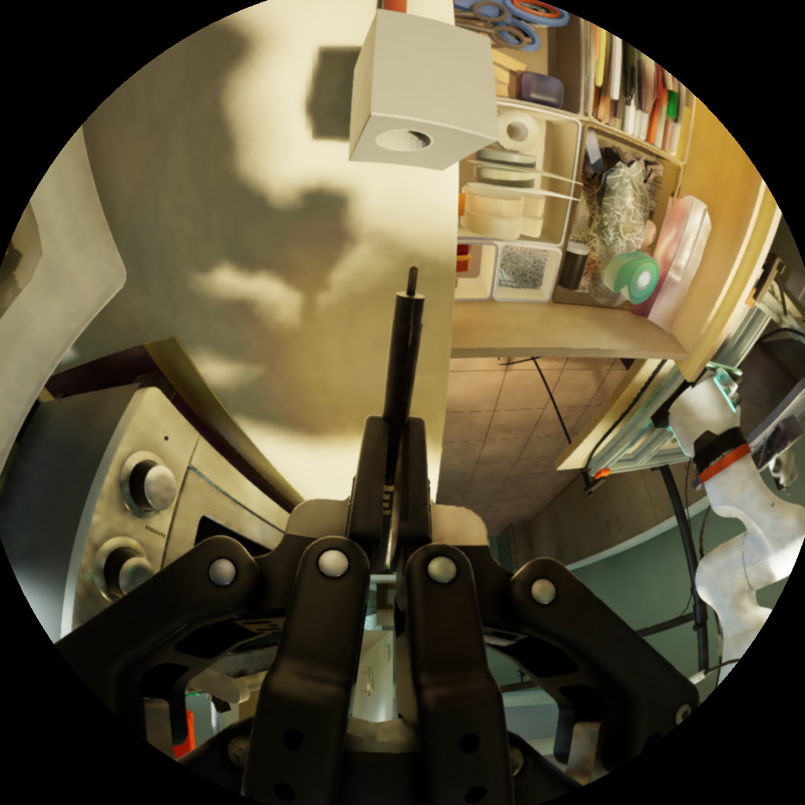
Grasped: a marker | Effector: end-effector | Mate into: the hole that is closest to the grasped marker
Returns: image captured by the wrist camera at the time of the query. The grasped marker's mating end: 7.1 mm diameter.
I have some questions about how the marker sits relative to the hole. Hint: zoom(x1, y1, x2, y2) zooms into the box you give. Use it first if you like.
zoom(240, 40, 600, 400)
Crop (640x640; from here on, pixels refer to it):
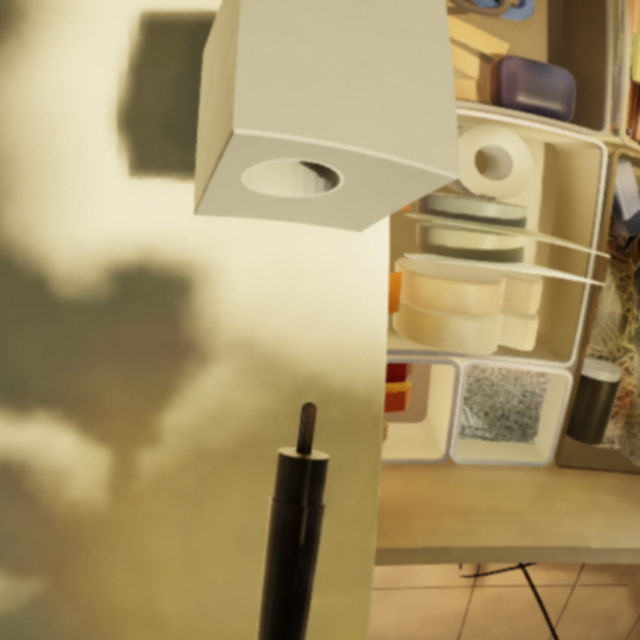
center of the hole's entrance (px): x=292, y=179
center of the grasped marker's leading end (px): x=310, y=401
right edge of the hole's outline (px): x=340, y=181
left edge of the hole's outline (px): x=244, y=180
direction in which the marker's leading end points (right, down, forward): [0.11, -0.84, -0.53]
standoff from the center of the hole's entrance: 31.3 mm
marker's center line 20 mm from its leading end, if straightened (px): x=306, y=560
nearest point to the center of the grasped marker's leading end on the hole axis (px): x=289, y=401
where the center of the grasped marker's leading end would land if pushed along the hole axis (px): x=314, y=166
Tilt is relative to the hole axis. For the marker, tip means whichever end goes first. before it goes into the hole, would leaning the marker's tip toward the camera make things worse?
yes
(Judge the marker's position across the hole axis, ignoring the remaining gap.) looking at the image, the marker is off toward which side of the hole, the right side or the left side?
the right side
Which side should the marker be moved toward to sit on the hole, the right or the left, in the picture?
left
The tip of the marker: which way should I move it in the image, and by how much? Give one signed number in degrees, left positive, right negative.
6°
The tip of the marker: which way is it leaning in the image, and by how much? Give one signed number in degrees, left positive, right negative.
-6°
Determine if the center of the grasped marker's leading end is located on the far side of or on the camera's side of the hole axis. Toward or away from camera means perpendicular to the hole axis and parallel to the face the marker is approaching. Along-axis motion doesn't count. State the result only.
camera's side
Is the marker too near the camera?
Yes
